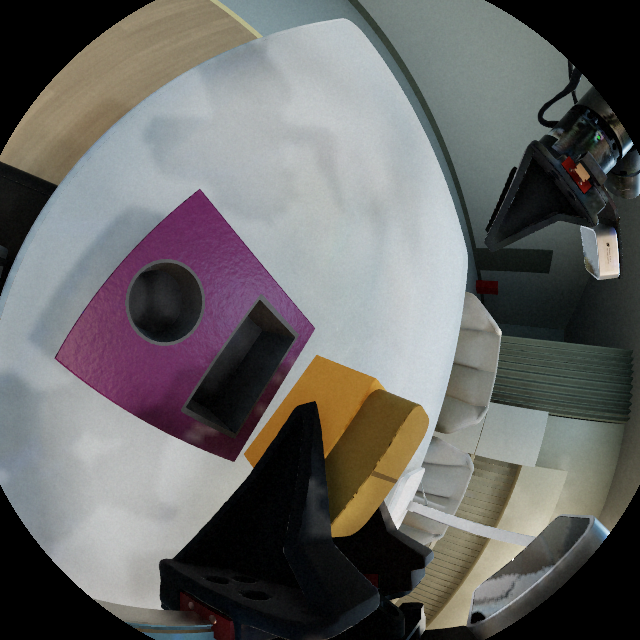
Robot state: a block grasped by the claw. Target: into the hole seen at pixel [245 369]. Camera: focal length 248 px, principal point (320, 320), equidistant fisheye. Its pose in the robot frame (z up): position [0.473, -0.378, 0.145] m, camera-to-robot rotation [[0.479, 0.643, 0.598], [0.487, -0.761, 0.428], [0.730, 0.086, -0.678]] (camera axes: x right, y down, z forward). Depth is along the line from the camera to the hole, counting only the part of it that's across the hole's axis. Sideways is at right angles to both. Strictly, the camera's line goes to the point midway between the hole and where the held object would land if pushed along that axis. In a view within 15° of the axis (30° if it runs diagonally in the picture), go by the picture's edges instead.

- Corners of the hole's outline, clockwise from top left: (259, 299), (295, 337), (235, 433), (185, 407)
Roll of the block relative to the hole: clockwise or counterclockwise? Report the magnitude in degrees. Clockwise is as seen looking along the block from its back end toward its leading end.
0 degrees
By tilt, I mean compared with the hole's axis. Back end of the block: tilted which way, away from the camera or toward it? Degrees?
Toward the camera, 5°
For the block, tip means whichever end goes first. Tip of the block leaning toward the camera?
No
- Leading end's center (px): (298, 417)
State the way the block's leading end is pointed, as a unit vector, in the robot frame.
[0.07, 0.14, -0.99]
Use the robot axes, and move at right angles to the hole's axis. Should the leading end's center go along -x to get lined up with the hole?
Yes
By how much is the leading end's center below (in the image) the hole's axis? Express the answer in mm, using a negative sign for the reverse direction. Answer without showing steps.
10
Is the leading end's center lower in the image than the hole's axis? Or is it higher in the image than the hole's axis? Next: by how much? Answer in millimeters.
10 mm lower
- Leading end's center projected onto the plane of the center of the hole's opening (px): (274, 404)
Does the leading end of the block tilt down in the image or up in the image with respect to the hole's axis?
Up
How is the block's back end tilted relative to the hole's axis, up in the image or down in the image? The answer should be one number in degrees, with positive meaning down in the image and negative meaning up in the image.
7
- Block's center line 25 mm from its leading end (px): (330, 440)
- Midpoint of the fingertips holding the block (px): (322, 419)
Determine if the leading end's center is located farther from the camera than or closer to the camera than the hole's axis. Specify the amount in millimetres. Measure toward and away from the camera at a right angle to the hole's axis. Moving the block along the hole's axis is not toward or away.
29 mm farther
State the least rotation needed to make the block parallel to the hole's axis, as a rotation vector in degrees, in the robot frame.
[-8, 4, 0]
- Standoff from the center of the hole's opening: 21 mm
